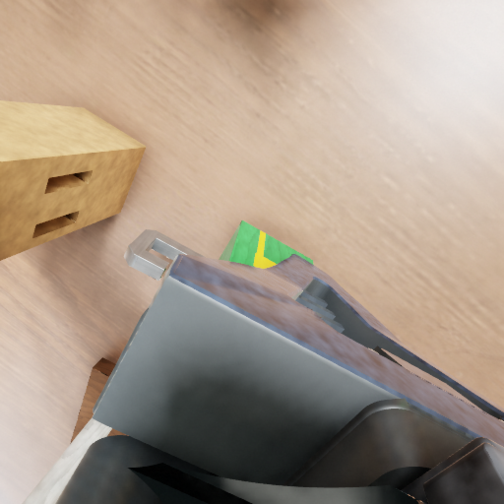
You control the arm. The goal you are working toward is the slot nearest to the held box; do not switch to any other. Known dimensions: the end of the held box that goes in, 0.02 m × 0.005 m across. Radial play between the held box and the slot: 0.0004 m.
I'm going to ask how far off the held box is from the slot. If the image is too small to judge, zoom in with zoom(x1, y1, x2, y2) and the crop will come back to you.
zoom(0, 90, 260, 350)
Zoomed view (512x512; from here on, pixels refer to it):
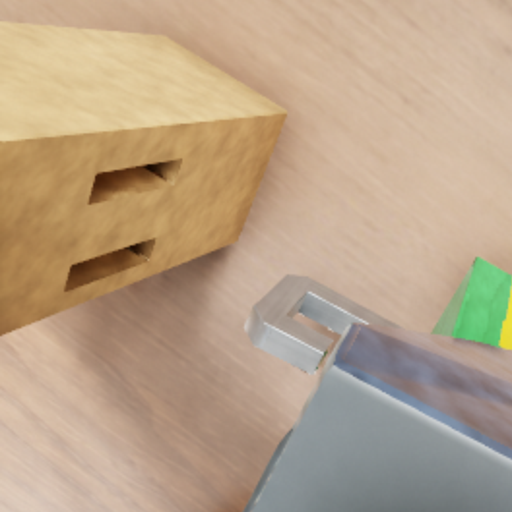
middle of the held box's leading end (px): (265, 299)
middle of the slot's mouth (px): (138, 180)
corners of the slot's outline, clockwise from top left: (96, 173), (183, 158), (174, 185), (87, 205)
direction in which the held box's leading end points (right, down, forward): [-0.86, -0.48, -0.15]
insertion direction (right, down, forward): [-0.85, -0.52, 0.00]
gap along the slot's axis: 29.3 mm
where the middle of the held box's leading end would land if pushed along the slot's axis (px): (118, 209)
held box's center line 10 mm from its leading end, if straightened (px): (316, 330)
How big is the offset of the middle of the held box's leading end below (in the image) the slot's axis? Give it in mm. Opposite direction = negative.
6.0
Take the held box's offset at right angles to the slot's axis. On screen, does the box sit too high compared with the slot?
No
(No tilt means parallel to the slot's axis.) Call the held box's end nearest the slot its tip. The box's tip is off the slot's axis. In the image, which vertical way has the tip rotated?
Down
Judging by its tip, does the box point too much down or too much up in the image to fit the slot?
down
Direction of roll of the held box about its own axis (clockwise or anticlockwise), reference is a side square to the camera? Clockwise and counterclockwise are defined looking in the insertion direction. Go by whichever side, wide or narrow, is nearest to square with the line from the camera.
anticlockwise
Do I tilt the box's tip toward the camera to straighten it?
No.
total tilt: 9°
